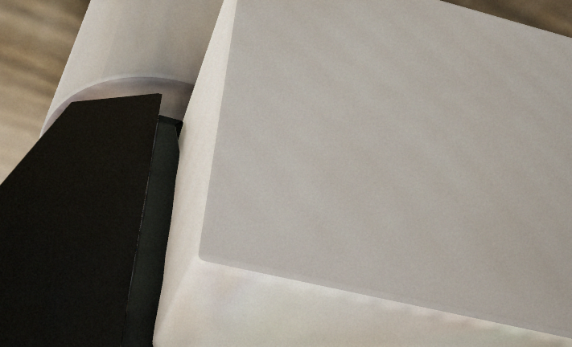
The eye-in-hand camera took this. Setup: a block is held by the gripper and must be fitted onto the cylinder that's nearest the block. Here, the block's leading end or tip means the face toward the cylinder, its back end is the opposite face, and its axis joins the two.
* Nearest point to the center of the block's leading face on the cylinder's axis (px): (152, 205)
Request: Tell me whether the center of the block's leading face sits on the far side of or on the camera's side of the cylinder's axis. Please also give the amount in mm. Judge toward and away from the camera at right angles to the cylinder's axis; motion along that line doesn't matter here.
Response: Camera's side, 4.0 mm
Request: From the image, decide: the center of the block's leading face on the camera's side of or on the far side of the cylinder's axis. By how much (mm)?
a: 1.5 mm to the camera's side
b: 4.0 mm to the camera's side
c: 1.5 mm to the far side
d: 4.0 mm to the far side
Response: b
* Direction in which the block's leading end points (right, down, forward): [0.08, -0.79, 0.60]
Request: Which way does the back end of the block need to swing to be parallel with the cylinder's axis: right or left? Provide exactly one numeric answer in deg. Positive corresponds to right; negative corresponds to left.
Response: +2
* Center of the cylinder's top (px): (158, 173)
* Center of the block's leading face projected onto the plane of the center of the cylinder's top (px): (296, 162)
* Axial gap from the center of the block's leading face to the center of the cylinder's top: 5.3 mm
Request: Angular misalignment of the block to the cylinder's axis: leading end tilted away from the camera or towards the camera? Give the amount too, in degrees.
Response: Towards, 9°
